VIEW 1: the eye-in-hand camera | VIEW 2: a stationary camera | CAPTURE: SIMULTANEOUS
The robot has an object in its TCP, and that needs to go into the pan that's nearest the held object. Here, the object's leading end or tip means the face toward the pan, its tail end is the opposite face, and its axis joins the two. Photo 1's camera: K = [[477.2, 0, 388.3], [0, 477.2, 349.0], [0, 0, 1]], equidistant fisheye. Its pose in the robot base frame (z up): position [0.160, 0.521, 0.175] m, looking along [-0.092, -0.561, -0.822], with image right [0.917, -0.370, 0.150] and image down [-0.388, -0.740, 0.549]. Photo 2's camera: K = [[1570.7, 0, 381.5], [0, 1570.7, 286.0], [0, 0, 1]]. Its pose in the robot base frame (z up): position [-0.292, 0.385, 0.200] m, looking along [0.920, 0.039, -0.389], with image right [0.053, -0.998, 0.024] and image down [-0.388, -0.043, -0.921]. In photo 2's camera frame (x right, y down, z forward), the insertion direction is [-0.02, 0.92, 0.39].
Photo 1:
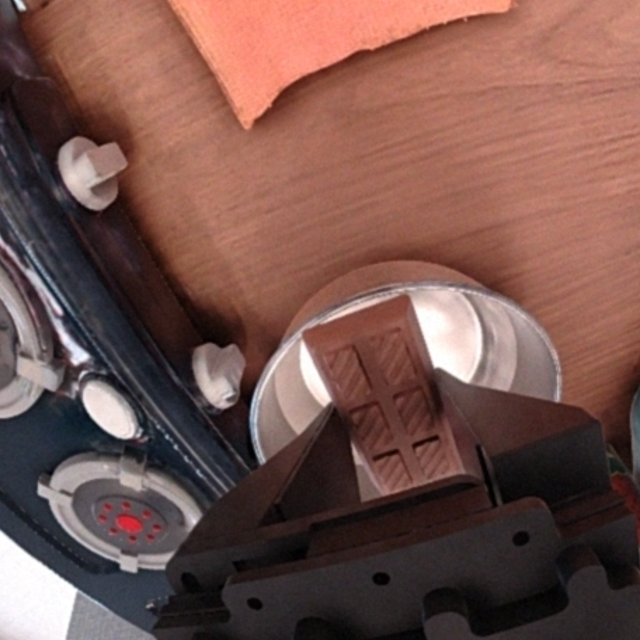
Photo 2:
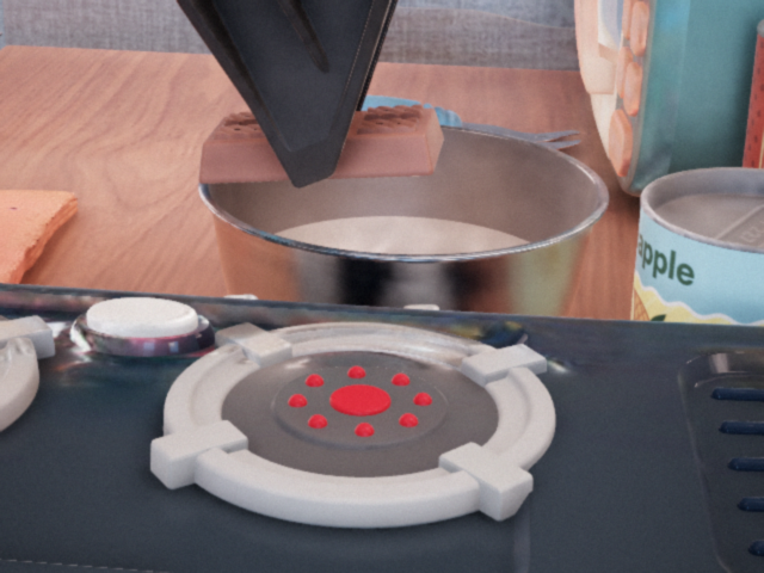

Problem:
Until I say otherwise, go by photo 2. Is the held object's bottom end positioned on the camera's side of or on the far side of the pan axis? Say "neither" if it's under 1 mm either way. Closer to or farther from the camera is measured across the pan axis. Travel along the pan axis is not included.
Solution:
neither
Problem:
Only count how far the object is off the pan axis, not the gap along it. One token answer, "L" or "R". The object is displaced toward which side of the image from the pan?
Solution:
L
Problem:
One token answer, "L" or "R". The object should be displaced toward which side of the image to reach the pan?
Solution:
R
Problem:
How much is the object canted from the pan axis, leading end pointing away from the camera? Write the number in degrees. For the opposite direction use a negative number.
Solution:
-1.3
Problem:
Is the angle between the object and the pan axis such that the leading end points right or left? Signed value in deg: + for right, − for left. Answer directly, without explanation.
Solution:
5.9
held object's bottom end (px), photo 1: [388, 398]
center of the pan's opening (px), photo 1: [414, 430]
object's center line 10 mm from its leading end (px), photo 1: [392, 416]
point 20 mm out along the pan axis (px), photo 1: [425, 469]
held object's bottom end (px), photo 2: [323, 161]
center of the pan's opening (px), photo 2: [403, 181]
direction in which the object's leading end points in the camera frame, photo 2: [0.08, 0.93, 0.37]
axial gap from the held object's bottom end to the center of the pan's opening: 5.6 mm
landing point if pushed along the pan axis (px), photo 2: [323, 180]
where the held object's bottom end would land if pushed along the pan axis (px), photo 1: [386, 388]
